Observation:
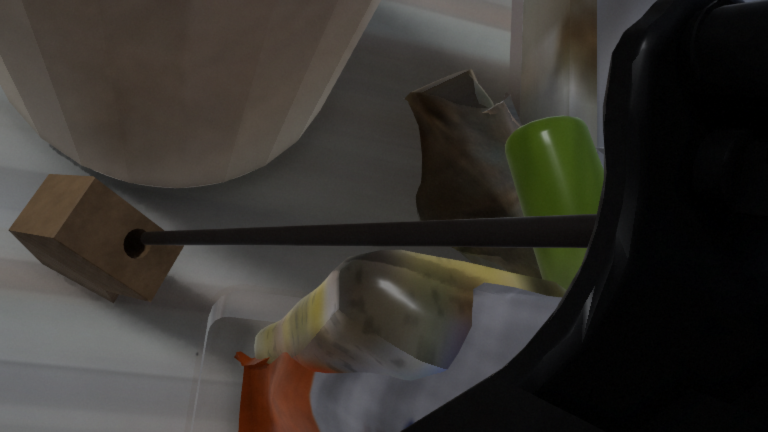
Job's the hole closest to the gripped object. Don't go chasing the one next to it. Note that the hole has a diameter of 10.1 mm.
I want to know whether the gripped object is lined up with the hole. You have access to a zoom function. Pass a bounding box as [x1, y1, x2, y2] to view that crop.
[90, 160, 220, 290]
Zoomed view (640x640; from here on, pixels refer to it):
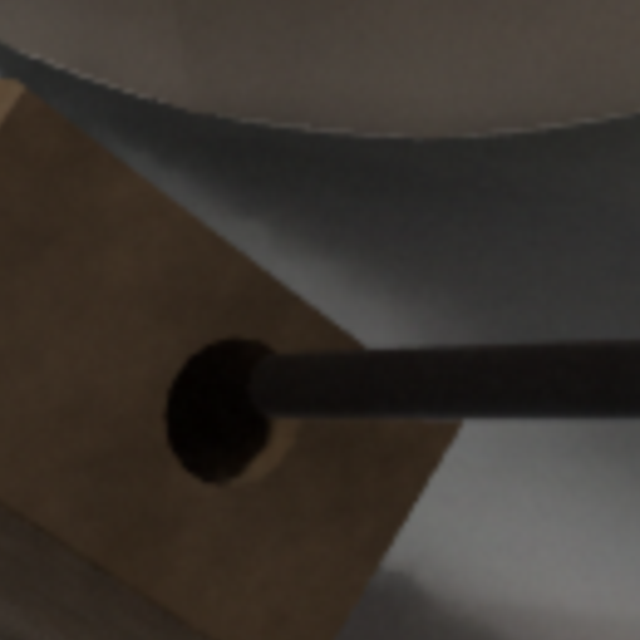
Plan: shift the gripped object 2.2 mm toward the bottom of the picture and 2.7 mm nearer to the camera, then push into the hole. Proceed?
No. That move goes the wrong way. Swing the gripped object's back end 5° toward the bottom of the picture, pivoting on its leading end. Shift the gripped object 2.2 mm toward the bottom of the picture and 2.7 mm further from the camera. Then guide it straight in.
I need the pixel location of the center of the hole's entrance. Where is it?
[234, 412]
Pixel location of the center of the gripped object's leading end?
[274, 386]
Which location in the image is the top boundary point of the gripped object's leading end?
[278, 353]
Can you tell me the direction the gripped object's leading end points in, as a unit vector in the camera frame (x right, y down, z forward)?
[-0.80, 0.03, 0.60]
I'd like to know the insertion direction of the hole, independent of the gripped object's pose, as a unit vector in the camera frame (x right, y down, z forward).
[-0.79, -0.06, 0.62]
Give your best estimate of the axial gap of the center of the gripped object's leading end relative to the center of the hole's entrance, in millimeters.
8.3
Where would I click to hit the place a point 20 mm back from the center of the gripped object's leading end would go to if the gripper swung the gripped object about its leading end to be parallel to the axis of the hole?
[455, 412]
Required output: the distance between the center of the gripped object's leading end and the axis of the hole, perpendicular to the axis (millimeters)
3.4
